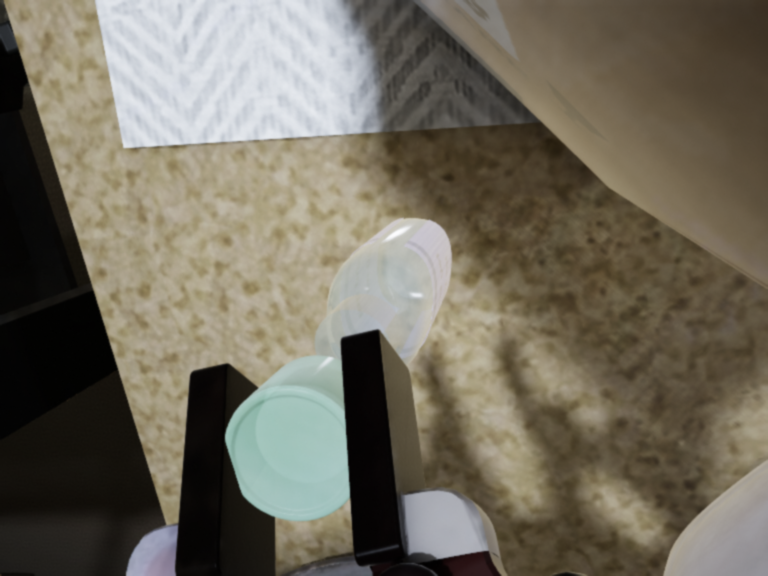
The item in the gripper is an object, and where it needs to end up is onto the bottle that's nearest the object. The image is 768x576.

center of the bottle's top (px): (352, 347)
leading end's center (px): (320, 412)
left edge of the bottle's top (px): (314, 343)
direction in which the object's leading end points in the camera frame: [0.13, -0.16, 0.98]
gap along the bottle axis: 2.3 cm
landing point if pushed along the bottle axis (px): (351, 367)
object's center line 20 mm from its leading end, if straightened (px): (282, 466)

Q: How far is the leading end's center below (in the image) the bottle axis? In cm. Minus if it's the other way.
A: 0.5

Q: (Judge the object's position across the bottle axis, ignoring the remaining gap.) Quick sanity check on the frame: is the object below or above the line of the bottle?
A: Below

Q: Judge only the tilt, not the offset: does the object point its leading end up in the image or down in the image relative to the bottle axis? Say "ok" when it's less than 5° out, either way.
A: down

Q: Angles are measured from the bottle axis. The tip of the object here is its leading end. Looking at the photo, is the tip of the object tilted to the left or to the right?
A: To the left.

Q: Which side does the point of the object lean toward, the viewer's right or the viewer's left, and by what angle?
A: The viewer's left, 5°
